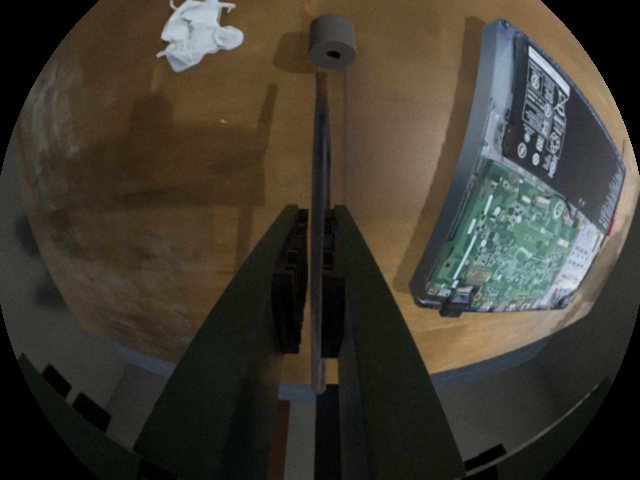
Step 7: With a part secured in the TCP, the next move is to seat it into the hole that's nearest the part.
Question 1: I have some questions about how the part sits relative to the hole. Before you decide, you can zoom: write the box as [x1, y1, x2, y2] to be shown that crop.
[260, 20, 410, 170]
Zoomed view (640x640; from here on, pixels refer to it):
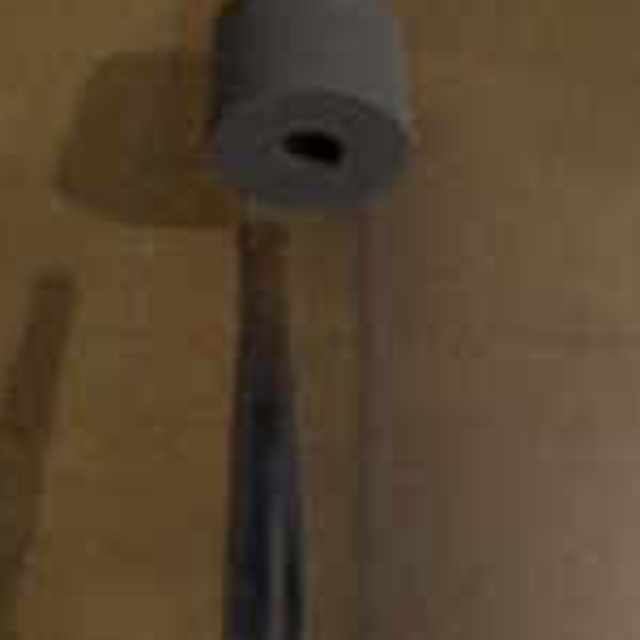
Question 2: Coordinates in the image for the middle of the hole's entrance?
(309, 152)
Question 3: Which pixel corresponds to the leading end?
(261, 234)
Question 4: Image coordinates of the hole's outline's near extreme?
(309, 131)
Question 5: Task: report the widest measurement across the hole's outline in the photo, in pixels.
68
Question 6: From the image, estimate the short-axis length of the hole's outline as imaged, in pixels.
41
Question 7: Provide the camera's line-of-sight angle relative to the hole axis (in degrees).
48
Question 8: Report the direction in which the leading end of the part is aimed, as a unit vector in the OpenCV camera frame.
[0.01, -0.99, -0.16]
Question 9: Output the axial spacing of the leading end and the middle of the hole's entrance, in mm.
14
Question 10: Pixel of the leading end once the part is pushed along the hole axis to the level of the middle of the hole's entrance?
(261, 133)
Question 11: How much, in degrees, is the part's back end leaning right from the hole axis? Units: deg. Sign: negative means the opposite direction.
0
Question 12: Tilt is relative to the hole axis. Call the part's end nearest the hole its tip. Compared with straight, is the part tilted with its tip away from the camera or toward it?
It's tilted with its tip toward the camera.
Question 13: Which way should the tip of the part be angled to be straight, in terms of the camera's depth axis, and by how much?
Away from the camera, 4°
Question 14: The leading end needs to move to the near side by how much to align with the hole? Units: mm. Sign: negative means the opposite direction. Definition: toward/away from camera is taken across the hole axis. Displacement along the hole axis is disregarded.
-3
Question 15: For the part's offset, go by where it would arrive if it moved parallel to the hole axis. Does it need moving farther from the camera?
Yes.
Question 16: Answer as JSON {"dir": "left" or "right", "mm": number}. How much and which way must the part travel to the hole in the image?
{"dir": "right", "mm": 5}
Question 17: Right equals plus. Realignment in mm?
5 mm
